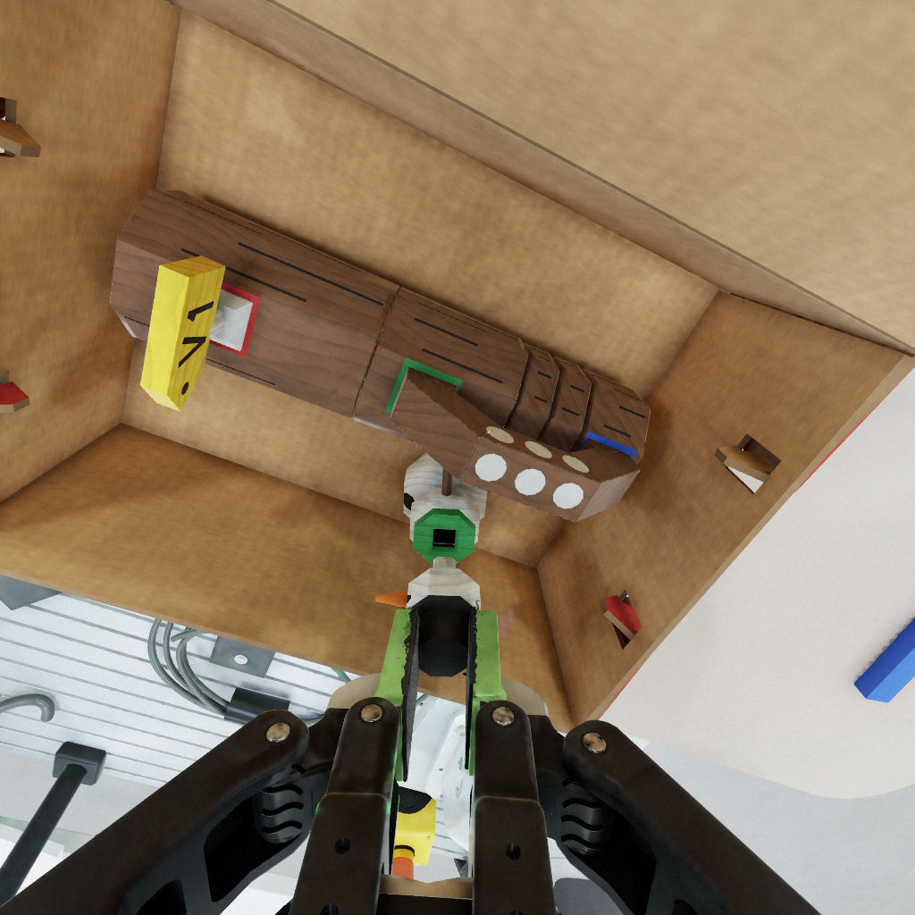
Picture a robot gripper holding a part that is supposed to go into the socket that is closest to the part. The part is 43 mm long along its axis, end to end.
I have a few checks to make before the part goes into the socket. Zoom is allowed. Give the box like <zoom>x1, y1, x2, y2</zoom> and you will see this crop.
<zoom>370, 480, 510, 620</zoom>
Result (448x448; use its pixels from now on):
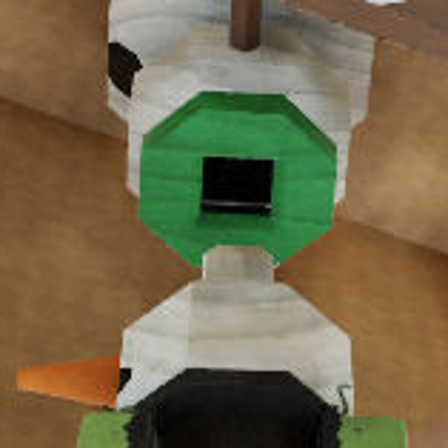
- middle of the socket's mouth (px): x=237, y=192
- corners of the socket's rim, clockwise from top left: x=198, y=157, x=280, y=161, x=274, y=226, x=195, y=223
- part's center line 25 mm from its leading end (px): x=234, y=424
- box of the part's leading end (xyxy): [208, 239, 267, 285]
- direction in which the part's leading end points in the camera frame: [-0.01, -0.49, 0.87]
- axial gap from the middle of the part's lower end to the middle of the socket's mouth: 17 mm
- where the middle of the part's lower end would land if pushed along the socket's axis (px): x=239, y=176
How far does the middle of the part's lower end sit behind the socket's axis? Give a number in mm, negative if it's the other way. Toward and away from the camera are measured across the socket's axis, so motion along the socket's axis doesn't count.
-2
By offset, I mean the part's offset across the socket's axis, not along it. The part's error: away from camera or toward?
Toward the camera.
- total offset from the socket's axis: 2 mm
